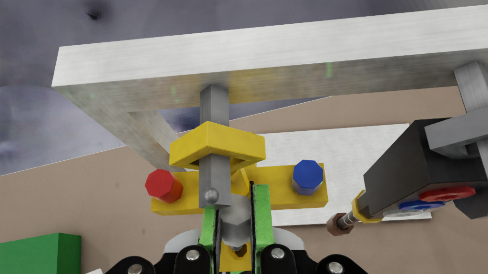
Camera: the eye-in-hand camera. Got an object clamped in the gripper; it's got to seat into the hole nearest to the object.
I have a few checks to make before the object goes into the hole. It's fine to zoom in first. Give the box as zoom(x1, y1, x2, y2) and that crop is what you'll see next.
zoom(200, 174, 300, 274)
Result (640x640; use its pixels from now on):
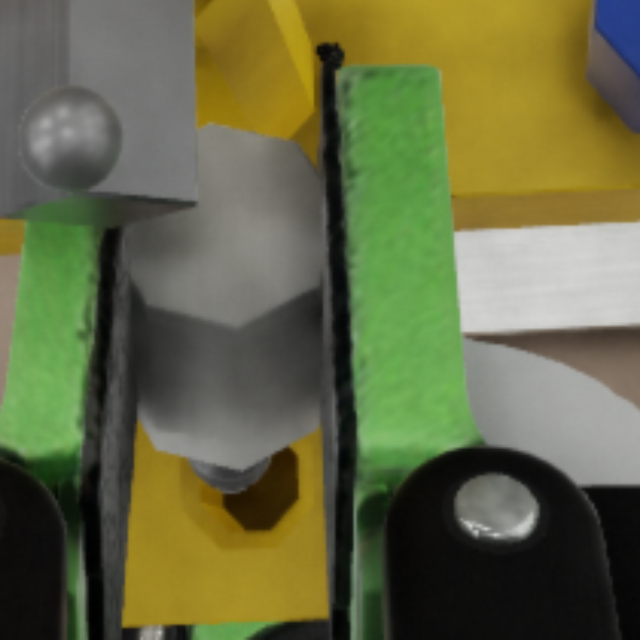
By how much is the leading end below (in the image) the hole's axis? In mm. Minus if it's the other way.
0.3
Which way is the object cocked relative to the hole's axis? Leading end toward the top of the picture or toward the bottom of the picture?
down
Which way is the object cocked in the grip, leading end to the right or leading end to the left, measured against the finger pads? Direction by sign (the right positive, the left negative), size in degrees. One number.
1
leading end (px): (230, 473)
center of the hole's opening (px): (246, 478)
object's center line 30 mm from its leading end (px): (225, 279)
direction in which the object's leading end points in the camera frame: [0.00, 0.71, 0.70]
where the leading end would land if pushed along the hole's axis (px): (251, 481)
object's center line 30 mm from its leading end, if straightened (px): (177, 452)
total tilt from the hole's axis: 25°
